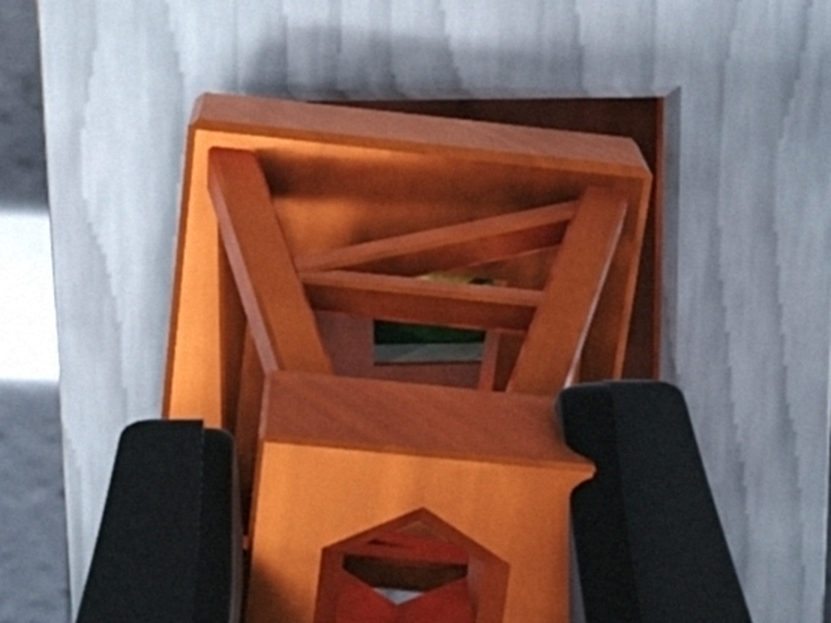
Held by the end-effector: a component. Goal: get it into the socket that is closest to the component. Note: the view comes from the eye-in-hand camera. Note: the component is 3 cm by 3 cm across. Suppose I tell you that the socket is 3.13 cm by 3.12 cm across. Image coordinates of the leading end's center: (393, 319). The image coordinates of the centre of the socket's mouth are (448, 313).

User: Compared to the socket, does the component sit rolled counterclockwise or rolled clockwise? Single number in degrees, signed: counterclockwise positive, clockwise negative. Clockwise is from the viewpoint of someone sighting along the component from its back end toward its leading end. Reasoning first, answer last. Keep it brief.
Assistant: Across its leading end, its midline runs from (177, 297) to (606, 340)
Matched to the socket, that would run from (176, 324) to (608, 314)
So it's rolled about 7° clockwise
=> -7

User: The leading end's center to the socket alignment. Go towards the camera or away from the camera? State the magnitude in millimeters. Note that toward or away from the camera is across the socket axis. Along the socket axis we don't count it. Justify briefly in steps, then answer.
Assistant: Leading end at (393, 319), socket at (448, 313)
Gap along the axis ≈ 4.5 mm
Pushed straight in, it lands at (393, 300)
Its miss has a component of 16.1 px towards the camera
Scale that way ≈ 13.37 px/mm
Offset = 16.1 / 13.37 = 1.2 mm
=> away, 1.2 mm

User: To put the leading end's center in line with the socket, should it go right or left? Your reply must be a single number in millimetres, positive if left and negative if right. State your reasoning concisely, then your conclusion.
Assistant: Leading end at (393, 319), socket at (448, 313)
Gap along the axis ≈ 4.5 mm
Pushed straight in, it lands at (393, 300)
Its miss has a component of 54.3 px left
Scale that way ≈ 13.95 px/mm
Offset = 54.3 / 13.95 = 3.9 mm
=> -3.9

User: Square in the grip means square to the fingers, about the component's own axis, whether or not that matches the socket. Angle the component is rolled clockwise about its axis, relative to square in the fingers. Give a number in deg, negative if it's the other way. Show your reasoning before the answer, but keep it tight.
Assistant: Across its leading end, its midline runs from (177, 297) to (606, 340)
Square in the fingers, that would run from (176, 322) to (608, 316)
So it's rolled about 7° clockwise
=> 7

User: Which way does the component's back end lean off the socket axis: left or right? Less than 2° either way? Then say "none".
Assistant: none

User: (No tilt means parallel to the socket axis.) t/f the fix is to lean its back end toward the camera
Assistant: true

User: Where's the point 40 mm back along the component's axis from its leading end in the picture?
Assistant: (409, 596)

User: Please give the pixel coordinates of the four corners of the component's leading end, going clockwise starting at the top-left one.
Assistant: (196, 87), (638, 136), (576, 534), (158, 495)

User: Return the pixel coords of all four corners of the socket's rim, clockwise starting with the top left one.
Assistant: (217, 98), (674, 92), (667, 517), (232, 526)

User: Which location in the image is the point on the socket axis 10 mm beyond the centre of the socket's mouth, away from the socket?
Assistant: (452, 357)

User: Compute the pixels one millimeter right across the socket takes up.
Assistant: 13.9

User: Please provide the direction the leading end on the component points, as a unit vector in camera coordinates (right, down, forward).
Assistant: [-0.06, -0.29, 0.95]

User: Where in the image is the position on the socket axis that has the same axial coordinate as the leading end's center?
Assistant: (450, 333)

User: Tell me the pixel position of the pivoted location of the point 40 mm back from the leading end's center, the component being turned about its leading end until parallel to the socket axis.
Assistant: (395, 553)
